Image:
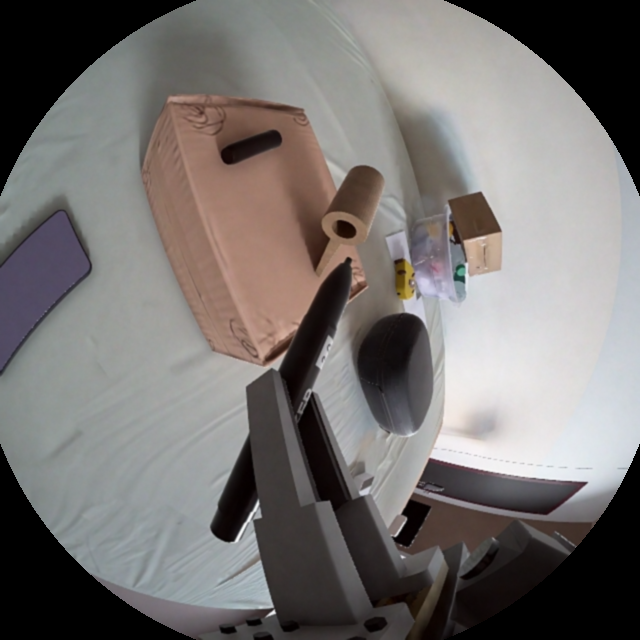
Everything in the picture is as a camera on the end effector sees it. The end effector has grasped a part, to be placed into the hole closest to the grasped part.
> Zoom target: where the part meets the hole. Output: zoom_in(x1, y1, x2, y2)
zoom_in(300, 170, 480, 350)
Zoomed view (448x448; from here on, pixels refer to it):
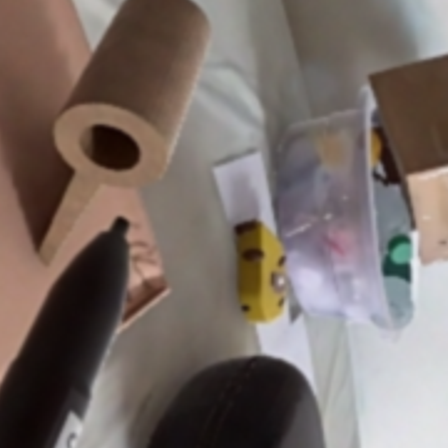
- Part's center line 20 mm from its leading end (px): [88, 297]
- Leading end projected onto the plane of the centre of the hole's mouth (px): [154, 139]
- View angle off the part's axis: 51.4 degrees
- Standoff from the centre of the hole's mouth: 23.1 mm
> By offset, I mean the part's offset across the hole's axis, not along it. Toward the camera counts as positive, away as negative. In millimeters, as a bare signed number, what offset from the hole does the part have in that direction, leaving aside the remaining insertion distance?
8.7
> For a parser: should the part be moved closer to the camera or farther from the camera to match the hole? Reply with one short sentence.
It should be moved farther from the camera.
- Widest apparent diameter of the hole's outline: 65 px
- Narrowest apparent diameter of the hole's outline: 42 px
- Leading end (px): [124, 217]
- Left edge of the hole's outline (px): [79, 136]
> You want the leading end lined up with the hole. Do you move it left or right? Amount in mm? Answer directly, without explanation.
8.5 mm left
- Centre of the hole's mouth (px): [109, 148]
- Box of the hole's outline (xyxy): [78, 124, 141, 171]
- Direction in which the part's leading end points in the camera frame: [0.38, -0.85, 0.37]
